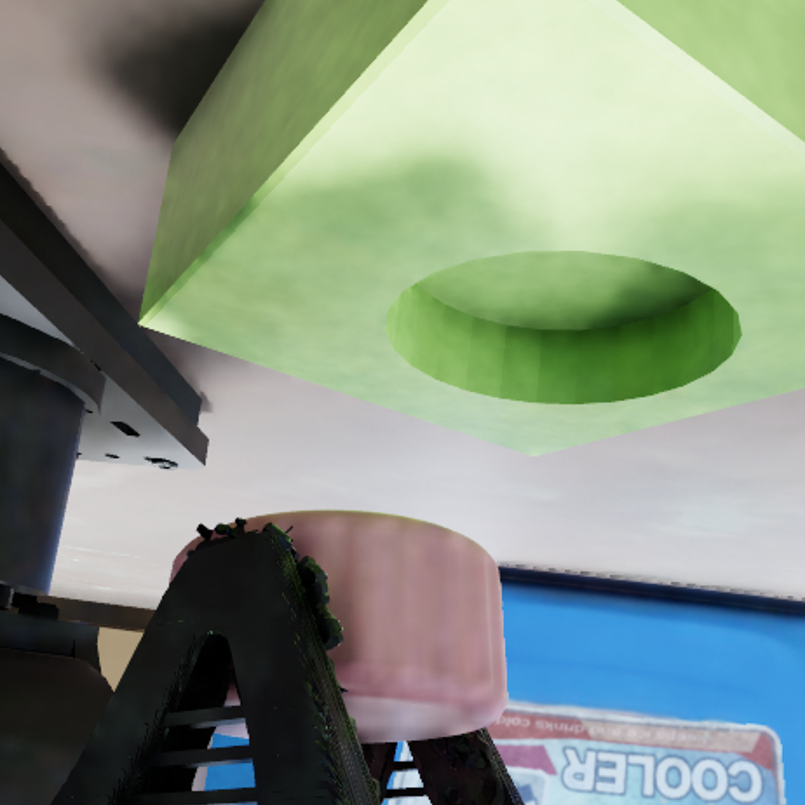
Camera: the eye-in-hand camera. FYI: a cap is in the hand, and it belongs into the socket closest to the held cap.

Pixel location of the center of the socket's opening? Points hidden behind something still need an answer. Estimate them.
(554, 342)
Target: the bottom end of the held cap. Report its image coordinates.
(336, 566)
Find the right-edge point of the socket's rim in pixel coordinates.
(729, 357)
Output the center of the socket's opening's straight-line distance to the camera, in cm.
13.9 cm
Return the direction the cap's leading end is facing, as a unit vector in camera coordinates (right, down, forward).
[0.01, -0.93, 0.38]
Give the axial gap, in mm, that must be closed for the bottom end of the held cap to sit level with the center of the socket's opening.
39.1 mm
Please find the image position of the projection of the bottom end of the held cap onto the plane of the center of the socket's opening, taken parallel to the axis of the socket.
(365, 349)
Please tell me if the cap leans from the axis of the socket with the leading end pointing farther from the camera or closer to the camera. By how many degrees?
10° farther
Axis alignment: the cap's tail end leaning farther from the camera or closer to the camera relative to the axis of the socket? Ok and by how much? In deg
10° closer
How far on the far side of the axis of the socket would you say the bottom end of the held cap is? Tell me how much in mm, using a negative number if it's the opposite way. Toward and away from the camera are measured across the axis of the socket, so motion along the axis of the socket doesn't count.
9.5
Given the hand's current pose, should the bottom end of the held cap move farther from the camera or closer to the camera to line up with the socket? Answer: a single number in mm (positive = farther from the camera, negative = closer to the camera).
-9.5
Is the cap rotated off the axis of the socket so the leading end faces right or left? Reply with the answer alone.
left
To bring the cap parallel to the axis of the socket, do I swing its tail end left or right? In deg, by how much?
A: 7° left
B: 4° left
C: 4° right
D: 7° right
A
